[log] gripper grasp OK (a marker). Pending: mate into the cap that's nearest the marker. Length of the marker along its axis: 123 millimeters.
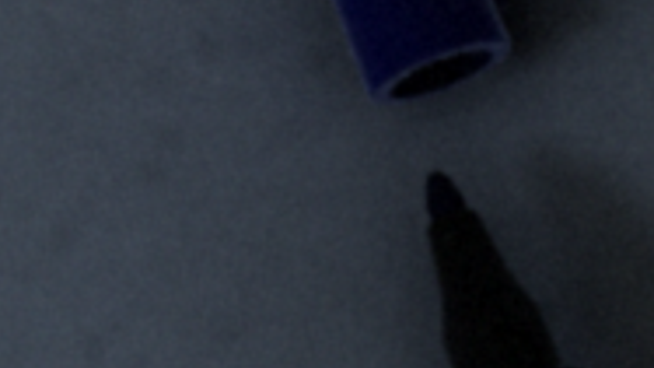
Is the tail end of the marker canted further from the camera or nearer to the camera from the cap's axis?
nearer

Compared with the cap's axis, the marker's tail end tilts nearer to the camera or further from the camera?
nearer

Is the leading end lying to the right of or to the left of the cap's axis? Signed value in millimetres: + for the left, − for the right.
+5

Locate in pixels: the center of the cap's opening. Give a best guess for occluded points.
(441, 74)

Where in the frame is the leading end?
(433, 172)

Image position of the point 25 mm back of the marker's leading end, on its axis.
(503, 356)

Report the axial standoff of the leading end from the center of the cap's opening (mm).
11 mm

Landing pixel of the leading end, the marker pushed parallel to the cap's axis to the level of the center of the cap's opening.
(399, 89)

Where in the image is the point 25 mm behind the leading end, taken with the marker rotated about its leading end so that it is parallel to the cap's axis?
(510, 362)
